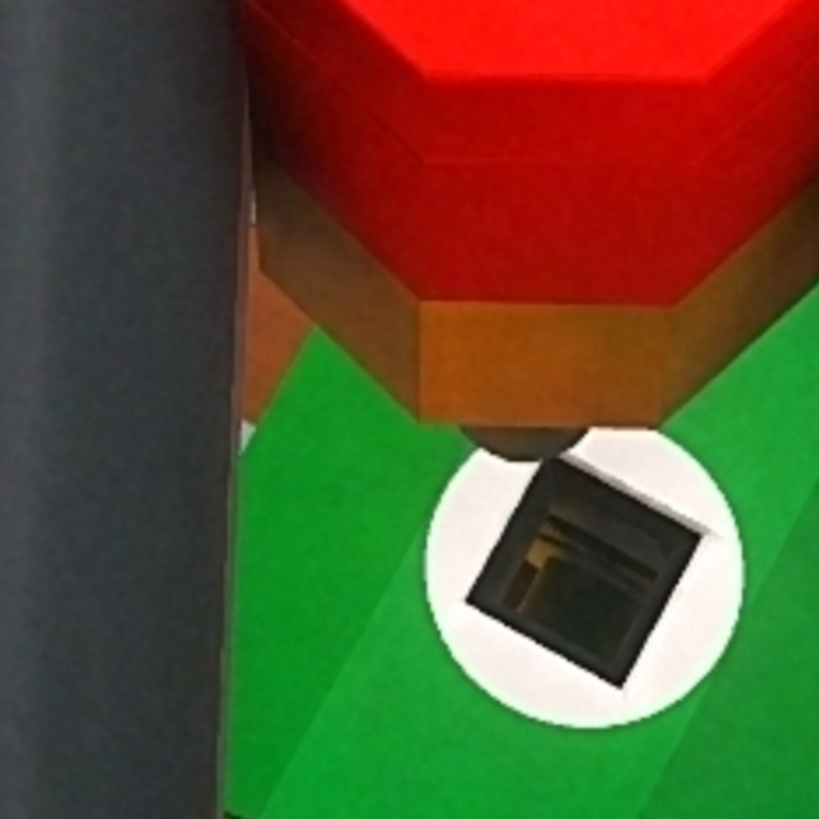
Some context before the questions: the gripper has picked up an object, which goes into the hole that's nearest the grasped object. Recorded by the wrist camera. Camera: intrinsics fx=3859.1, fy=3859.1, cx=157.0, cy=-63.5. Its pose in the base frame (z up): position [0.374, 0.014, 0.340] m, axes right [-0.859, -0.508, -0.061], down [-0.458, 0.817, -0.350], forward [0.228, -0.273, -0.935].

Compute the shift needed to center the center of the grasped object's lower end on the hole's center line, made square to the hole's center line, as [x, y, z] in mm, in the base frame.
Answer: [-2.2, -3.2, 0.0]

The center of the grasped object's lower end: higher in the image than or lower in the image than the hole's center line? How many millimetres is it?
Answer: Lower, 1.7 mm

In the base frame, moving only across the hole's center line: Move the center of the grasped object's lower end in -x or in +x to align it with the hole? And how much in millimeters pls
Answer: -x, 2.2 mm

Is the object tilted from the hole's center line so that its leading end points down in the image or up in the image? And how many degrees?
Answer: Down, 10.7°

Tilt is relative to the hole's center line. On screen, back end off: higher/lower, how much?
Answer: Higher, 10.7°

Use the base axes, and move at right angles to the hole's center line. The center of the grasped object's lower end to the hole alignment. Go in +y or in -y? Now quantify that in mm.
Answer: -y, 3.2 mm

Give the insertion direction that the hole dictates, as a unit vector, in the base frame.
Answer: [0.00, 0.00, -1.00]

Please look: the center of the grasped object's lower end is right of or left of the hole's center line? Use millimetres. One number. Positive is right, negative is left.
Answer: -3.5

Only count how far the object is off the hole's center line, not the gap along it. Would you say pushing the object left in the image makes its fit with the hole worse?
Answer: Yes
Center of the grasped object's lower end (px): [522, 416]
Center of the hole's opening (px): [584, 567]
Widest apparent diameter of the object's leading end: 141 px
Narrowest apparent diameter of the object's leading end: 128 px
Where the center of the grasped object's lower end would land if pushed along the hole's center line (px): [500, 608]
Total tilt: 10.7°
